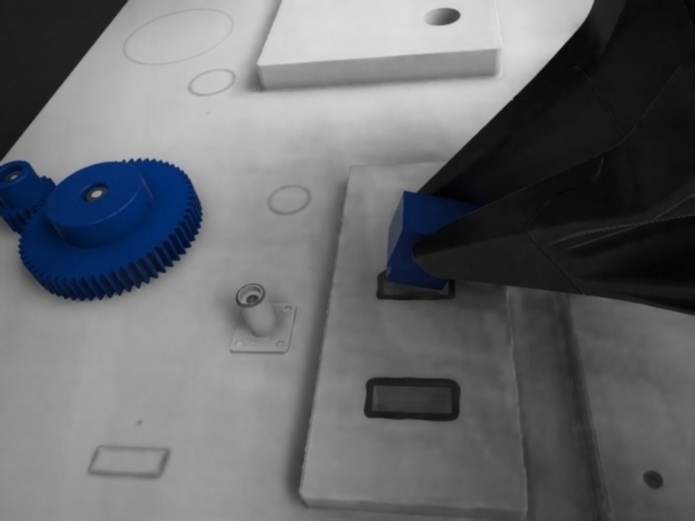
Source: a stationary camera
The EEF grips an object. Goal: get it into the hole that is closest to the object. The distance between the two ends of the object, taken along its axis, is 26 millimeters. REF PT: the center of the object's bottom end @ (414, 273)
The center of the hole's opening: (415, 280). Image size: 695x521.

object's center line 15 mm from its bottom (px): (430, 243)
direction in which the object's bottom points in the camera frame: [-0.18, 0.54, 0.82]
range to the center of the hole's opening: 16.4 cm
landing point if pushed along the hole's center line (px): (415, 280)
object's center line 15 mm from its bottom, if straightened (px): (411, 237)
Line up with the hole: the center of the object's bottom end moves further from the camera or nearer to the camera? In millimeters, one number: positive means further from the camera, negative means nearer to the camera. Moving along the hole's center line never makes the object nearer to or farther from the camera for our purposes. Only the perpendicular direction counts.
0
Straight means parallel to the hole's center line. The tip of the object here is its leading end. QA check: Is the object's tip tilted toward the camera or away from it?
The tip is tilted 8° away from the camera.
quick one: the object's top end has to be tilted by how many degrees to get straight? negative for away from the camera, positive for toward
-8°
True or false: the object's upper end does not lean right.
false
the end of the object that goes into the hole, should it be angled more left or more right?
right
